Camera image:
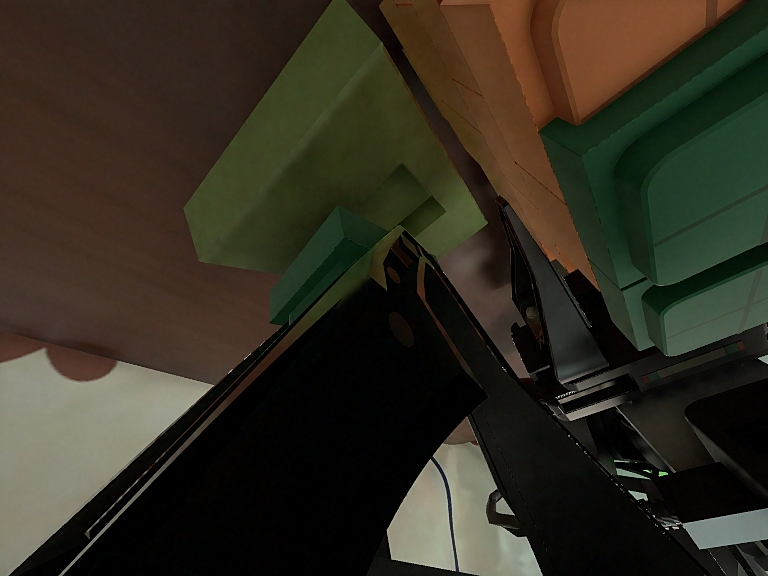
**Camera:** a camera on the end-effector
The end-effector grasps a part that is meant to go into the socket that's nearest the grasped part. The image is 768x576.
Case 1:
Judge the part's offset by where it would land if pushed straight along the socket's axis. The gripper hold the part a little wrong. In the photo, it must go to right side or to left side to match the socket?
Right side
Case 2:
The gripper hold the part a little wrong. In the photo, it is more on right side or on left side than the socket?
Left side
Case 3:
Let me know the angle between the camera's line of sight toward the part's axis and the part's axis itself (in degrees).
51
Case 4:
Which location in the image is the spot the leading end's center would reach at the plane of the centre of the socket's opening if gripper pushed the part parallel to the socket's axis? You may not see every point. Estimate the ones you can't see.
(336, 239)
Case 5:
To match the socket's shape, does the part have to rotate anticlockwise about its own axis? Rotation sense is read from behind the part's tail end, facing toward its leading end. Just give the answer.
No
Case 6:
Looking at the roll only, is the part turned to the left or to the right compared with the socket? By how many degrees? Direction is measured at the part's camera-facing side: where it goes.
11° left
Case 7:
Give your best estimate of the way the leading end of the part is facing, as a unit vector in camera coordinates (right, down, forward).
[-0.22, -0.79, 0.57]
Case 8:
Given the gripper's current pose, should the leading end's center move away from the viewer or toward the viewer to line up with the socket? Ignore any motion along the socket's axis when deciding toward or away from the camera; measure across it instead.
Away
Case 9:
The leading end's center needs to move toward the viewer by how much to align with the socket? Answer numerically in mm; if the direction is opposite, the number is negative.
-8.5
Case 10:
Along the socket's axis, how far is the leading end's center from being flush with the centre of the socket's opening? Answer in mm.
11.7 mm
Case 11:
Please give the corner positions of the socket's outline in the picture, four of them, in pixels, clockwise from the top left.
(304, 254), (401, 162), (446, 211), (371, 272)
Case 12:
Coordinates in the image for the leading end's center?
(354, 273)
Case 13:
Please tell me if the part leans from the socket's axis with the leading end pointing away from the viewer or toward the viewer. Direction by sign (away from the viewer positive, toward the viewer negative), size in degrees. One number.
15
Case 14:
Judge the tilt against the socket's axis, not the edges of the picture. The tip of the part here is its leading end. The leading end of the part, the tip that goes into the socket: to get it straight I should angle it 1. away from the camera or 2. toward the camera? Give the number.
2
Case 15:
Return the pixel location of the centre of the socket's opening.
(382, 231)
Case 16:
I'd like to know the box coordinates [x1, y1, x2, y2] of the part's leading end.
[269, 204, 436, 314]
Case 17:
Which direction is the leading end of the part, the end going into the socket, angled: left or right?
right
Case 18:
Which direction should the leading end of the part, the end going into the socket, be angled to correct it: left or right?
left
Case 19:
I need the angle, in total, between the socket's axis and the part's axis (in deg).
19
